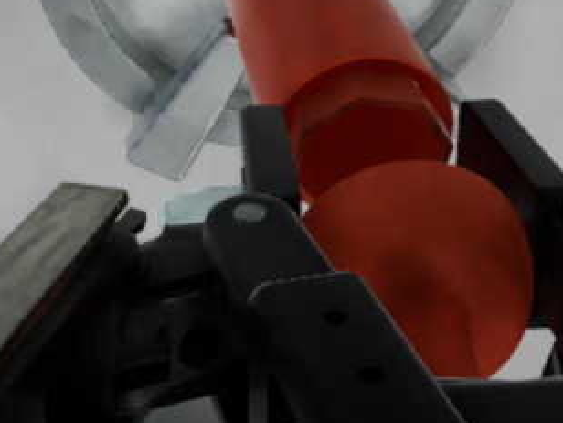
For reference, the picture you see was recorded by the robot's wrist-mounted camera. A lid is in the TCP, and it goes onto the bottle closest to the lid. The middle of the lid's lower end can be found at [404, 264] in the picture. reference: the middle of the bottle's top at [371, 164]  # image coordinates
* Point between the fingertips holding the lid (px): [367, 151]
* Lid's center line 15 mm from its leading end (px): [427, 336]
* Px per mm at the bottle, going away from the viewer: 4.4
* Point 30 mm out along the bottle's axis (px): [413, 293]
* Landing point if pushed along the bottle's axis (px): [362, 137]
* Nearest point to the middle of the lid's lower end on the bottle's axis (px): [413, 293]
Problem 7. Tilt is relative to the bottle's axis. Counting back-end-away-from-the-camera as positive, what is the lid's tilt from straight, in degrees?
-8 degrees
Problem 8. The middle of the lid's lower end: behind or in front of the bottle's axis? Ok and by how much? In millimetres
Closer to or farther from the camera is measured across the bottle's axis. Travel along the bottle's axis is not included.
6 mm in front
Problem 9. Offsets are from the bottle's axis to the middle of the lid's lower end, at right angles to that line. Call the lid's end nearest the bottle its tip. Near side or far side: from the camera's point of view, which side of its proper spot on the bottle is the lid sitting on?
Near side
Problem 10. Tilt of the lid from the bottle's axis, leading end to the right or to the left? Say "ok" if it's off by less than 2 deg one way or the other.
ok
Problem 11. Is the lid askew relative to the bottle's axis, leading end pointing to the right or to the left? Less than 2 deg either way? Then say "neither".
neither
